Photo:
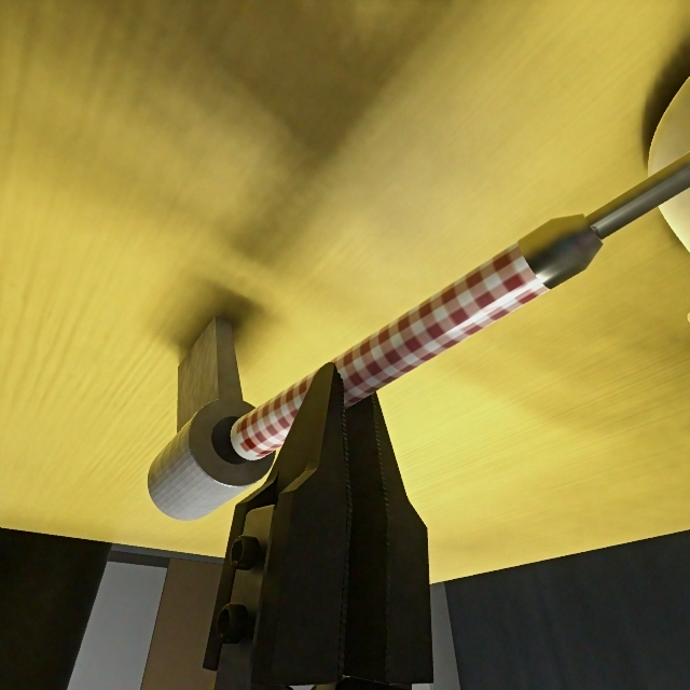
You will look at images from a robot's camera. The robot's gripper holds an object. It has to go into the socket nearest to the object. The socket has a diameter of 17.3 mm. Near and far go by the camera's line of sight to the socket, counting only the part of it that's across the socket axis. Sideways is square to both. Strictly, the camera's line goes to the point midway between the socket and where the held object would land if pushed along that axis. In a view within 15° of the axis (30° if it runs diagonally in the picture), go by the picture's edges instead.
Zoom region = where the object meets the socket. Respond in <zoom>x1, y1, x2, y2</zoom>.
<zoom>190, 380, 330, 520</zoom>
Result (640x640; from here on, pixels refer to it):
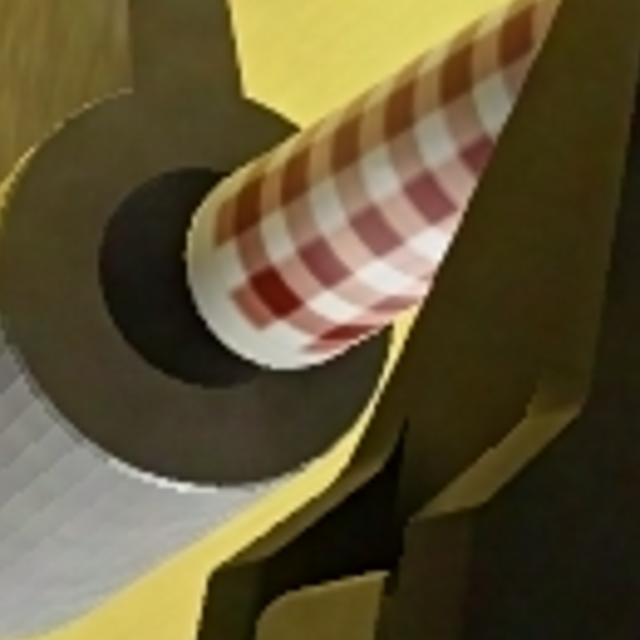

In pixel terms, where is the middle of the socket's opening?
(210, 274)

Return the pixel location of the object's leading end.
(265, 276)

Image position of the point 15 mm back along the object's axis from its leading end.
(385, 201)

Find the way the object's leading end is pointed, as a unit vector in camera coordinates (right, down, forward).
[-0.66, 0.46, 0.59]

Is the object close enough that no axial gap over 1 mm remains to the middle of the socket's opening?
no

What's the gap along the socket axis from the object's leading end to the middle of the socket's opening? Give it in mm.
12.2 mm

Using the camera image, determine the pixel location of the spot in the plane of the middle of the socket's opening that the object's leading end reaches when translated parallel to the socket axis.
(189, 337)

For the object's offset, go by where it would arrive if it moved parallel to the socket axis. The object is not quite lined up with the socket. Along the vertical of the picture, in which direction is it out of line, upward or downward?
Downward

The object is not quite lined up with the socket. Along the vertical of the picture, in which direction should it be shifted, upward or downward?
Upward

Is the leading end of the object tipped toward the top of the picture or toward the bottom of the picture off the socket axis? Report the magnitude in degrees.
5° up

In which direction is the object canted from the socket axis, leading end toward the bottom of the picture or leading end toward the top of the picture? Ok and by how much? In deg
5° up

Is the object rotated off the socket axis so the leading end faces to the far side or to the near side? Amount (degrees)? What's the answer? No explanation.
1° to the near side

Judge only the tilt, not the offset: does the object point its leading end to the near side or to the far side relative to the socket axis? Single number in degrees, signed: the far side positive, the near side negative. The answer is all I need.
-1

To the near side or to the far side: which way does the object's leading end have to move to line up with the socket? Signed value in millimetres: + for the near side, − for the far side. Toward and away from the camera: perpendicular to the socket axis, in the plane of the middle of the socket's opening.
-4.6

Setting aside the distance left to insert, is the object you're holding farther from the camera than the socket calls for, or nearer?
Nearer
